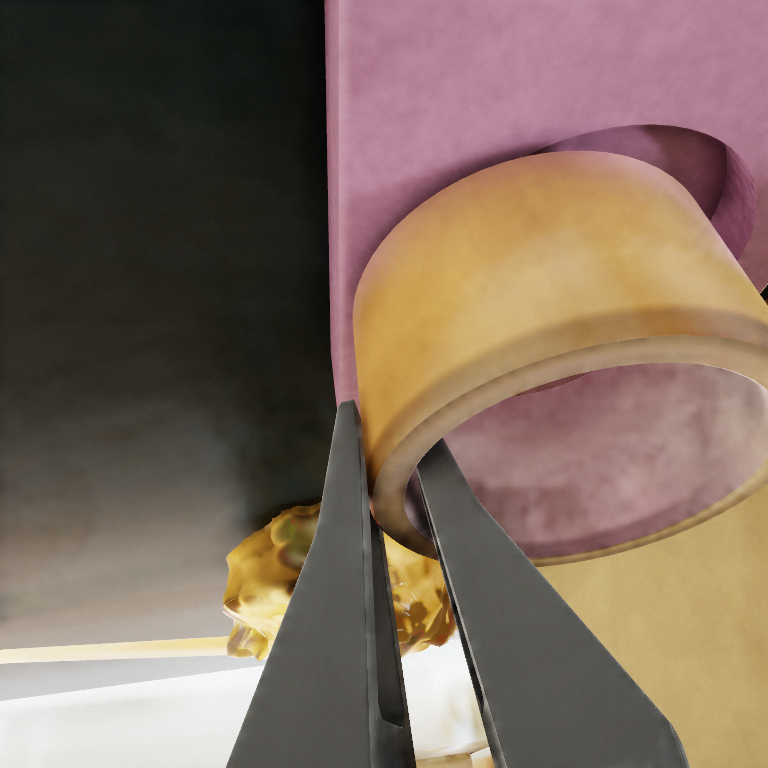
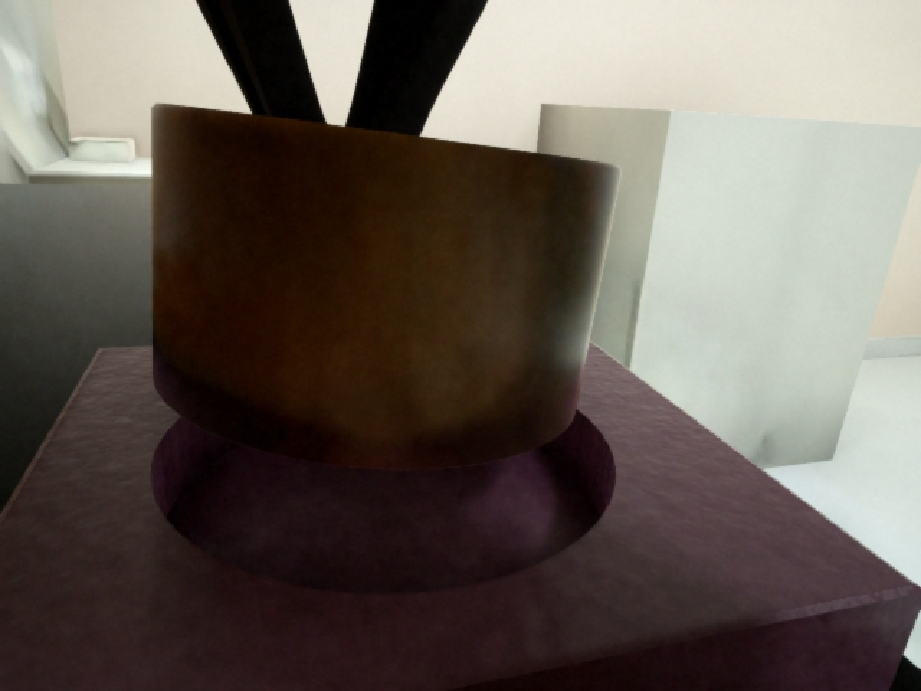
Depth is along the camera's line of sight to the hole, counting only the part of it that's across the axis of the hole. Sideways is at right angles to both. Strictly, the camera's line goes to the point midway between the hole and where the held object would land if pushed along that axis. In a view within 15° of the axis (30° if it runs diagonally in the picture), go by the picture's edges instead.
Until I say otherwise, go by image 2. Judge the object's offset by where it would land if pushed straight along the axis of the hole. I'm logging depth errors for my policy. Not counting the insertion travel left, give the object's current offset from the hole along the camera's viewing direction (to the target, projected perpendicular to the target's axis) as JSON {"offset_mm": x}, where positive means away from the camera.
{"offset_mm": 13.7}
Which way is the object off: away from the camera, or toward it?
away
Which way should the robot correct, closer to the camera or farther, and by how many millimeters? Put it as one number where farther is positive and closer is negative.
-13.7 mm
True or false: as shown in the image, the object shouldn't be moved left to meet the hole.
True
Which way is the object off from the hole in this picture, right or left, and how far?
Left, 3.8 mm
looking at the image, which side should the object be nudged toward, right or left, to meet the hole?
right
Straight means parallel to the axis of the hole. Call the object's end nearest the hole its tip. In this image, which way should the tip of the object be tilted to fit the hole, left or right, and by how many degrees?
Right, 4 degrees
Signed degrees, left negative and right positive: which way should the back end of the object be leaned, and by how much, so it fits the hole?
-4°
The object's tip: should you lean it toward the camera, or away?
away
